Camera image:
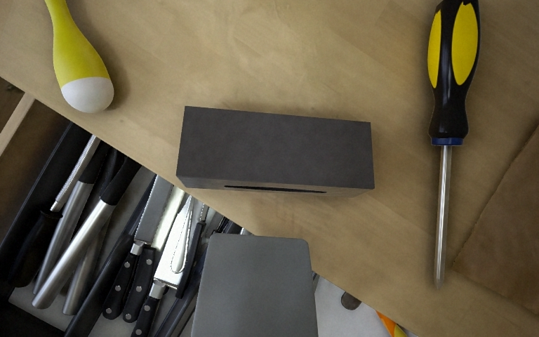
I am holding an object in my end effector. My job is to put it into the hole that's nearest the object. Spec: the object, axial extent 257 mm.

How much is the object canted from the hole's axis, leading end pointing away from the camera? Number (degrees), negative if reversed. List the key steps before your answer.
If it were straight, the object would be seen about 87° from end-on
It's seen about 65° from end-on
Its tail end leans 87 - 65 = 22° towards the camera, so its leading end points away from the camera
Answer: 22
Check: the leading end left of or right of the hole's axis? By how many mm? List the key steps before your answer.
Leading end at (259, 235), hole at (276, 189)
Gap along the axis ≈ 26.8 mm
Pushed straight in, it lands at (261, 188)
Its miss has a component of 14.4 px left
Scale that way ≈ 1.72 px/mm
Offset = 14.4 / 1.72 = 8.4 mm
Answer: 8.4 mm left
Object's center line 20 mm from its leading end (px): (258, 272)
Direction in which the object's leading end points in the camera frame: [0.01, -0.78, 0.62]
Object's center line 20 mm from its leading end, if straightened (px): (258, 274)
